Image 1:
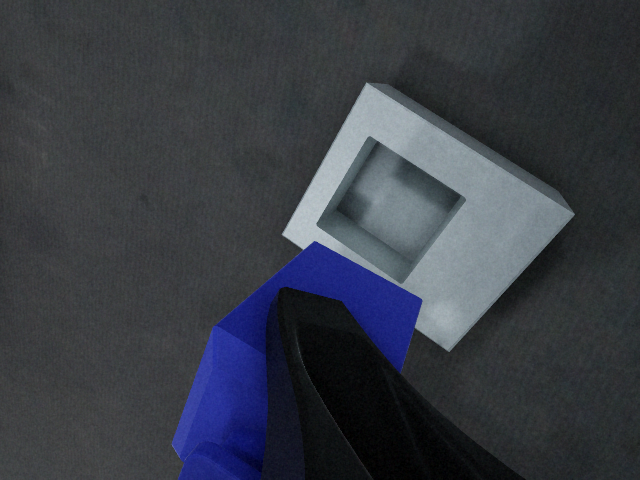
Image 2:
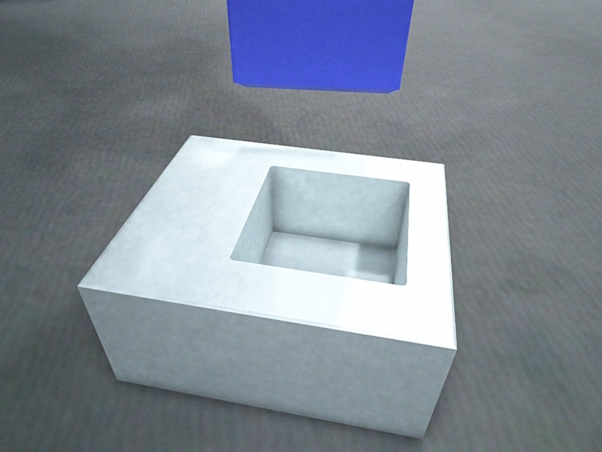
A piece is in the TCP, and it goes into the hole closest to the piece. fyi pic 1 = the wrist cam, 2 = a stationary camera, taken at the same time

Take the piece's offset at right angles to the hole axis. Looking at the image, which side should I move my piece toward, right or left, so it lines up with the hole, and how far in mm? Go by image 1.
Right, 7.6 mm
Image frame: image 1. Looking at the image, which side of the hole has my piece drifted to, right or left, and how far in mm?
Left, 7.6 mm
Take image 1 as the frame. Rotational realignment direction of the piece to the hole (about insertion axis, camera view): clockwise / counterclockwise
clockwise
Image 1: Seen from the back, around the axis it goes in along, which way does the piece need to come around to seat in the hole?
Clockwise
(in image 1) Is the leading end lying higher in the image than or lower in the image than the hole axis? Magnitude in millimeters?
Lower, 32.8 mm
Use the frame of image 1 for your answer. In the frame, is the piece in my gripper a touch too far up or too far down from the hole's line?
down
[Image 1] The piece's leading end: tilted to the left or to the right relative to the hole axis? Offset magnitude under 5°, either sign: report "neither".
neither
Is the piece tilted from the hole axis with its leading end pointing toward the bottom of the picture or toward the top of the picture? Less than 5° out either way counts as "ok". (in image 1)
ok
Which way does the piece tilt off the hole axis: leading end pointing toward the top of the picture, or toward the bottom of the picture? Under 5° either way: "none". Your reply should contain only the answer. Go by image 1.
none
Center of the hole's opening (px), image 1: [386, 213]
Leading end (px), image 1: [344, 314]
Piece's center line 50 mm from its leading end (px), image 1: [294, 391]
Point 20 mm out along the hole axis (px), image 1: [375, 225]
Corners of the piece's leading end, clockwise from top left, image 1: [316, 240], [422, 297], [371, 383], [277, 327]
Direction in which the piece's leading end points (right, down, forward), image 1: [0.34, -0.30, 0.89]
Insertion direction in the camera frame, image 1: [0.34, -0.30, 0.89]
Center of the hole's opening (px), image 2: [328, 216]
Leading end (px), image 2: [318, 61]
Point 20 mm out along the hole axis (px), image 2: [332, 161]
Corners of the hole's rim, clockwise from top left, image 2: [270, 165], [409, 182], [406, 286], [228, 259]
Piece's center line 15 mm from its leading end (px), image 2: [321, 10]
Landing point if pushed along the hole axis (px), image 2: [314, 157]
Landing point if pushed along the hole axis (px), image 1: [366, 279]
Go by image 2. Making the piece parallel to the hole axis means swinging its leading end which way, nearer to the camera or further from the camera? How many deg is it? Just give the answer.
0°
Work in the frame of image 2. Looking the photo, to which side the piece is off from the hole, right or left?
Left
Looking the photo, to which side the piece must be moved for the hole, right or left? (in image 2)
Right
